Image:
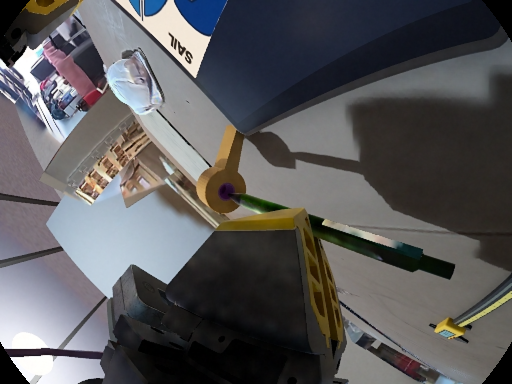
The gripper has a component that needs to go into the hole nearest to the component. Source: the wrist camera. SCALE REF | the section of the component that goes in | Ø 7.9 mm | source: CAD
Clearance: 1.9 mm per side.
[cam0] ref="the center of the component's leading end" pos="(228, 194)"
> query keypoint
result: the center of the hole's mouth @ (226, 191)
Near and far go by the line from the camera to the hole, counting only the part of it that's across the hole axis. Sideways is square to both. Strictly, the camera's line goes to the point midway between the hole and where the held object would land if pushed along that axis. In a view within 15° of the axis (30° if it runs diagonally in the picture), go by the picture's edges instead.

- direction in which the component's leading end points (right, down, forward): [-0.61, -0.17, 0.77]
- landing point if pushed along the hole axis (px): (228, 194)
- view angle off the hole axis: 27 degrees
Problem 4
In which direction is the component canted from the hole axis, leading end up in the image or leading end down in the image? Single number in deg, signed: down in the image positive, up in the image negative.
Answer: 4
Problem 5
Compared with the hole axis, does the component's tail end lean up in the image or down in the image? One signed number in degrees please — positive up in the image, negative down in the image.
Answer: 4
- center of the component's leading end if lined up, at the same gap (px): (226, 192)
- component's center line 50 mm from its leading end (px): (272, 210)
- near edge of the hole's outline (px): (220, 188)
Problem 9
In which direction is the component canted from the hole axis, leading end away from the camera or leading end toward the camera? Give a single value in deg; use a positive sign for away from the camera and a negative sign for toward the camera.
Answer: -4
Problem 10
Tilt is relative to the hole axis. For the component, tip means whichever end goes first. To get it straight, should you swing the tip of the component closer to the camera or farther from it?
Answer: farther
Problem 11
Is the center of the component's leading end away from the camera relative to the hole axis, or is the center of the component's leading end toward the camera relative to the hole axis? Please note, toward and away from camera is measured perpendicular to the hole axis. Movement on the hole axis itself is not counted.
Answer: away
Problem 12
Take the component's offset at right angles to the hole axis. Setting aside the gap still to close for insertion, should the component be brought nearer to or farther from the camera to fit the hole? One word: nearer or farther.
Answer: nearer
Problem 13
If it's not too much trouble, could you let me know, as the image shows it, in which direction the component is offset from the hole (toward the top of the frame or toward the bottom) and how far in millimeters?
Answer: Toward the bottom of the frame, 1.3 mm
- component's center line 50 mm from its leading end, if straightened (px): (265, 213)
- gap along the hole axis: 0.6 mm
